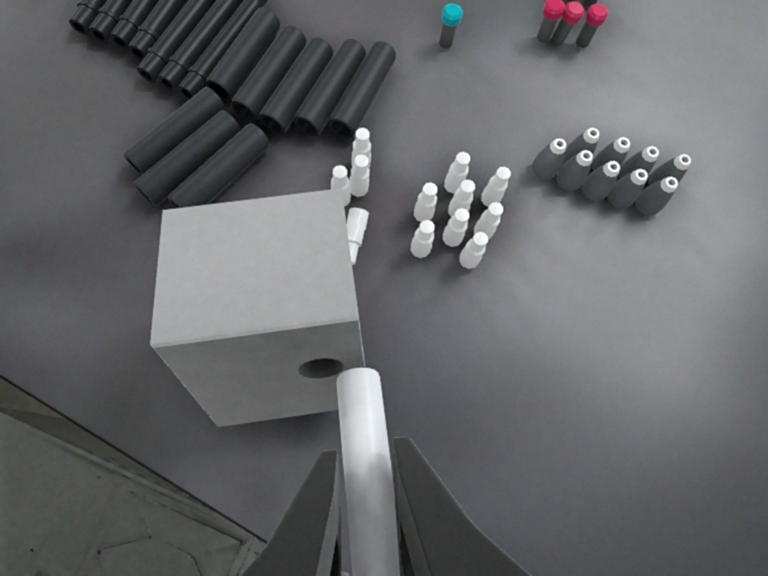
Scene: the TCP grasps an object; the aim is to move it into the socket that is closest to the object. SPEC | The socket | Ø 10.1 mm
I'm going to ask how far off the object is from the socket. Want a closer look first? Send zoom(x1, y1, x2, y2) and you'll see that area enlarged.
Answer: zoom(290, 320, 510, 540)
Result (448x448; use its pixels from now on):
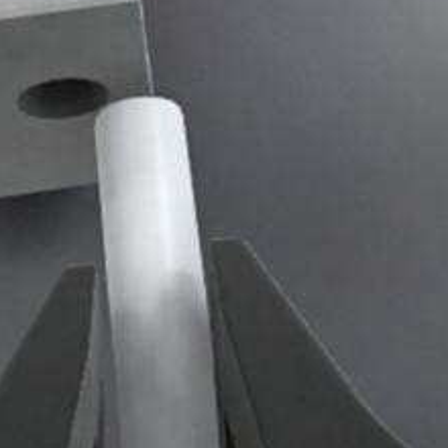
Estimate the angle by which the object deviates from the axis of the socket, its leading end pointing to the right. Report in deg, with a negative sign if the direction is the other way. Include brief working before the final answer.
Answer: Leading end at (138, 115)
30 mm back along its center line: (169, 409)
If it were straight, that would be at (174, 408)
The difference has a component of 5.9 px to the left
At about 10.7 px/mm, that's 5.9 / 10.7 = 0.6 mm
Its rear end leans asin(0.6 / 30) = 1° that way, so its leading end points to the right
=> 1
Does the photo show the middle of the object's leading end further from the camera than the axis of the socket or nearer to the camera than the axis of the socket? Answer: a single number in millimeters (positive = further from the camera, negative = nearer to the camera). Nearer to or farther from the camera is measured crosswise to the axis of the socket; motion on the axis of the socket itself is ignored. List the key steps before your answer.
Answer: Leading end at (138, 115), socket at (63, 99)
Gap along the axis ≈ 2.9 mm
Pushed straight in, it lands at (135, 91)
Its miss has a component of 0.8 px further from the camera
Scale that way ≈ 3.96 px/mm
Offset = 0.8 / 3.96 = 0.2 mm
=> 0.2
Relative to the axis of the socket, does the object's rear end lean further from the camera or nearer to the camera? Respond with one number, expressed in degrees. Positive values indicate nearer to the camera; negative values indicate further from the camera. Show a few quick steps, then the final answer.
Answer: If it were straight, the object would be seen about 66° from end-on
It's seen about 66° from end-on
Its rear end leans 66 - 66 = 0°
=> 0
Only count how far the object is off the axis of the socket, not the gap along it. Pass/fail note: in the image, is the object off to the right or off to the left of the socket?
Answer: Off to the right
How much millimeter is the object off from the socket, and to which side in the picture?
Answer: 7.8 mm to the right
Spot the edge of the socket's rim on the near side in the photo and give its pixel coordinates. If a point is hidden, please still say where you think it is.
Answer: (59, 78)
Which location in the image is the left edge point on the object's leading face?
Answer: (93, 120)
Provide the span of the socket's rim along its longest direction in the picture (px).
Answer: 94 px
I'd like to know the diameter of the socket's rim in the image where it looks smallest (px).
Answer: 40 px
